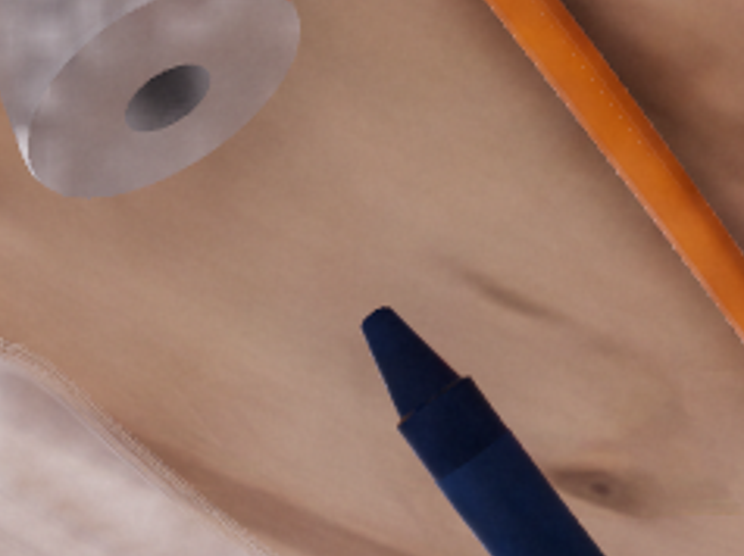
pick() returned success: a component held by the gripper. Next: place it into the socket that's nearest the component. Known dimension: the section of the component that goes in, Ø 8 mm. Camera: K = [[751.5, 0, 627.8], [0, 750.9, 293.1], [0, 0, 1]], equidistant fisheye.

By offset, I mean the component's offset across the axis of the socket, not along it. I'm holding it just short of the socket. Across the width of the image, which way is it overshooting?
To the right.
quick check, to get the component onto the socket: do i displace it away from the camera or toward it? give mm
toward the camera, 4 mm
